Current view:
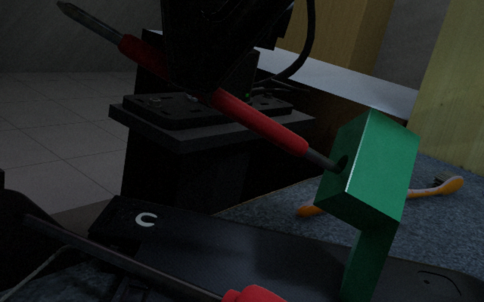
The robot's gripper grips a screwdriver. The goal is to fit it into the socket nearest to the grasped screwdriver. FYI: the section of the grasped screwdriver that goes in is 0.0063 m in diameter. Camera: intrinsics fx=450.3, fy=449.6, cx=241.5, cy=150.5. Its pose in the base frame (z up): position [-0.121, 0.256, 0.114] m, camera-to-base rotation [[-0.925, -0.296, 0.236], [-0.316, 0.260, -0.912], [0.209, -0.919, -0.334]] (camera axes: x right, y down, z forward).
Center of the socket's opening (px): (341, 164)
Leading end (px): (339, 171)
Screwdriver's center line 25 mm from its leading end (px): (283, 138)
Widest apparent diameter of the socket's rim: 23 px
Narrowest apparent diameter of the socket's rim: 9 px
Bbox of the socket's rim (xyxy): [334, 154, 348, 175]
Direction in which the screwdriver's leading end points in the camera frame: [0.82, 0.46, 0.35]
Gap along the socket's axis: 1.1 mm

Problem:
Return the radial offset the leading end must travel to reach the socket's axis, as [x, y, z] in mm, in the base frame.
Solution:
[1.2, -4.7, 1.2]

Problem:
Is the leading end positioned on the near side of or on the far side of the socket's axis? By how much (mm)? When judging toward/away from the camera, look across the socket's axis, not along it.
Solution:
Near side, 4.5 mm

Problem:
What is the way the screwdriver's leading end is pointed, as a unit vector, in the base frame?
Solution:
[-0.81, -0.46, -0.37]

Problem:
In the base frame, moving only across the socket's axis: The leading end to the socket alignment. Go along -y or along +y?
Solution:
-y

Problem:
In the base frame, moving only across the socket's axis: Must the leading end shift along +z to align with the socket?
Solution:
Yes

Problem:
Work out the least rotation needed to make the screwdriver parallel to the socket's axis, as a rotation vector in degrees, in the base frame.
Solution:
[2, 4, -9]

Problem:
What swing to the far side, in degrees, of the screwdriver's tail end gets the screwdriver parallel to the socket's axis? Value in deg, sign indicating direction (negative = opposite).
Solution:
10

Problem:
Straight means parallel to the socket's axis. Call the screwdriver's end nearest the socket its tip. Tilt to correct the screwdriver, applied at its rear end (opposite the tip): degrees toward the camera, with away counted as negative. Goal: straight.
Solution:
-10°
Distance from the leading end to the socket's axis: 5.1 mm
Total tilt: 10 degrees
